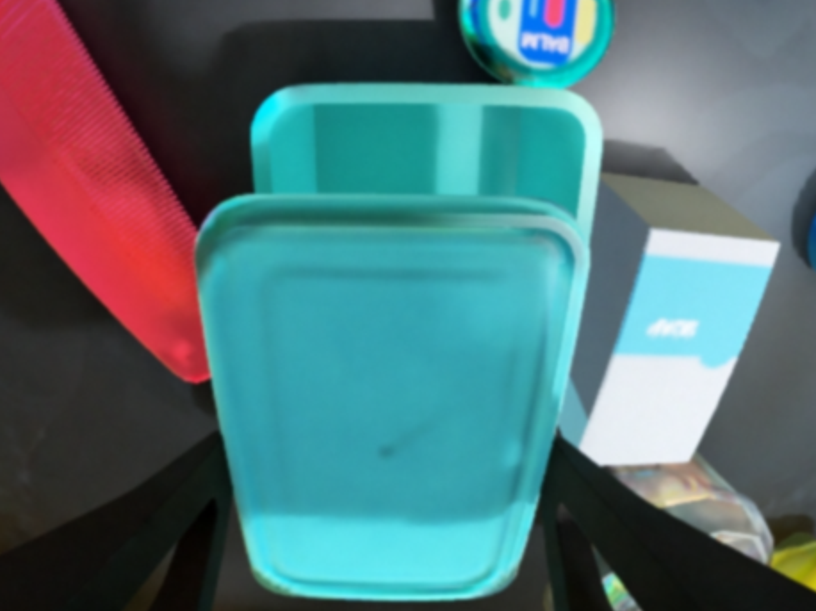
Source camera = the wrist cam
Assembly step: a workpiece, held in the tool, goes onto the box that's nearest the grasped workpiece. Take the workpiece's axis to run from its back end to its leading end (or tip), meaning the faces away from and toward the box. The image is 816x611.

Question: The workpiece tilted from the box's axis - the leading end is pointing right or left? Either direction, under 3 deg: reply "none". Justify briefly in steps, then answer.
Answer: Leading end at (388, 440)
10 mm back along its center line: (388, 473)
If it were straight, that would be at (388, 474)
The difference has a component of 0.1 px left
At about 5.04 px/mm, that's 0.1 / 5.04 = 0.0 mm
Its back end leans asin(0.0 / 10) = 0° that way
Final answer: none
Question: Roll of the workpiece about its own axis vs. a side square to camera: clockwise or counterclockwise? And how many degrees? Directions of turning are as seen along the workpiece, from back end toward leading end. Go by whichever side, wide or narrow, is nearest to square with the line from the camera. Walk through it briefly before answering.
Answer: Across its leading end, its midline runs from (228, 434) to (546, 437)
Square to the camera, that would run from (229, 437) to (546, 435)
So it's rolled about 1° clockwise
Final answer: 1 deg clockwise
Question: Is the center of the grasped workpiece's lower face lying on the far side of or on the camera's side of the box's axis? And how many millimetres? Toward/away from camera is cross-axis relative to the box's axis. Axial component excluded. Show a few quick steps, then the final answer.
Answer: Leading end at (388, 440), box at (423, 338)
Gap along the axis ≈ 14.7 mm
Pushed straight on, it lands at (387, 397)
Its miss has a component of 57.5 px away from the camera
Scale that way ≈ 3.58 px/mm
Offset = 57.5 / 3.58 = 16.1 mm
Final answer: 16.1 mm to the far side
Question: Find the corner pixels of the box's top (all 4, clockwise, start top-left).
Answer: (245, 85), (610, 91), (536, 499), (286, 500)
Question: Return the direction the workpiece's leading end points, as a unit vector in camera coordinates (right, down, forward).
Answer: [0.03, -0.41, 0.91]
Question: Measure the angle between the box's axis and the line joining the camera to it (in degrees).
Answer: 33
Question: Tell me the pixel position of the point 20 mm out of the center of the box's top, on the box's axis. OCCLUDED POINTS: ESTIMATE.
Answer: (429, 395)
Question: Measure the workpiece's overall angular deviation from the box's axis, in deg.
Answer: 1
